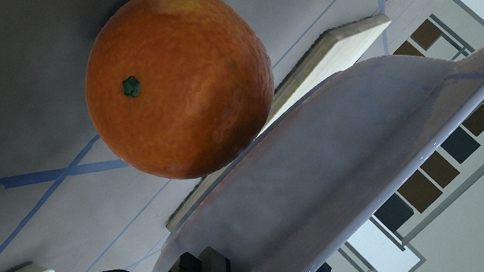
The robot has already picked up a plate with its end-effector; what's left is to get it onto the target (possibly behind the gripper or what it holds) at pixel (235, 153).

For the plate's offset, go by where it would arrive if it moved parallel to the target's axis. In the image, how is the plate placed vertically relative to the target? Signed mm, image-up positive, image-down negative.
+1.8 mm
